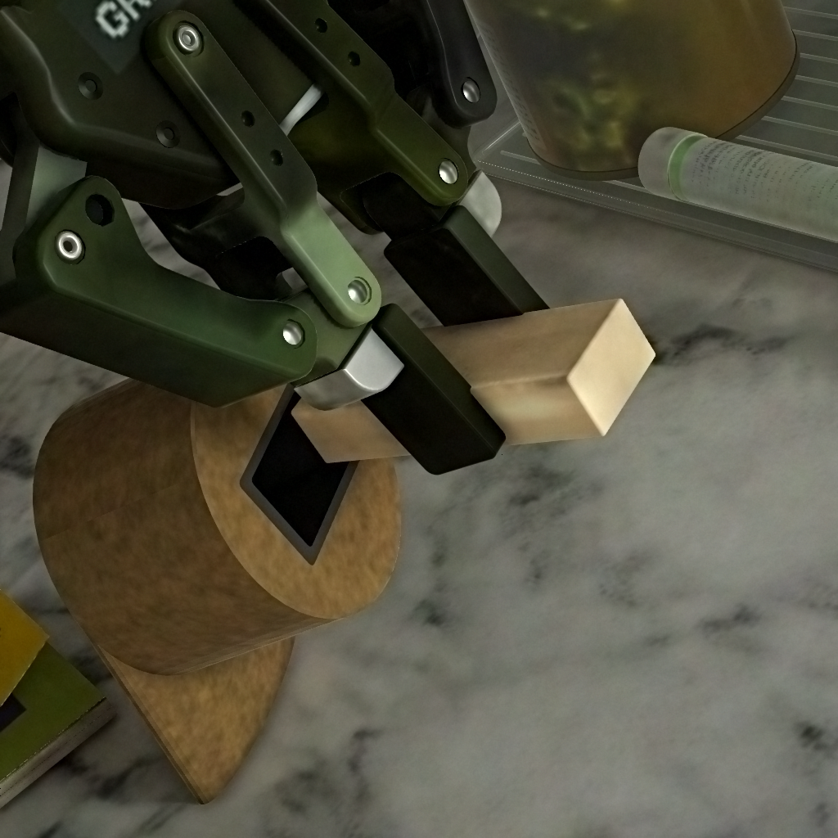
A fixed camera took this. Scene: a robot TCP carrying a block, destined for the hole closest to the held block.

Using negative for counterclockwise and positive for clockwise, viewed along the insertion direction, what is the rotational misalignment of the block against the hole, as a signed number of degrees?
+2°
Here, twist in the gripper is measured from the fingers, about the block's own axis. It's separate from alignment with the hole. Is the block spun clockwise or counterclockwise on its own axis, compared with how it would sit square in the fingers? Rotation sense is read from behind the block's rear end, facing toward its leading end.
Clockwise
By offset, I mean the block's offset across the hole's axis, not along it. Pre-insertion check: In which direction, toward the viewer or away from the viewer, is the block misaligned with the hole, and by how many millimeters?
Away from the viewer, 12.3 mm
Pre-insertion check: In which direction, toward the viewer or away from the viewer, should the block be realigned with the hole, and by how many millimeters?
Toward the viewer, 12.3 mm
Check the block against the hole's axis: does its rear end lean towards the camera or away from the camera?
Towards
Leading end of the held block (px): (335, 401)
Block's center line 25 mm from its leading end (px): (419, 390)
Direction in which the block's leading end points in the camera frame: [-0.72, 0.08, 0.69]
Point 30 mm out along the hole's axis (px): (410, 424)
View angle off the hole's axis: 53 degrees
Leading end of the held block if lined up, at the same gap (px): (322, 459)
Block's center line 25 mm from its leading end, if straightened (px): (424, 363)
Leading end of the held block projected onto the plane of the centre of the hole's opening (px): (315, 409)
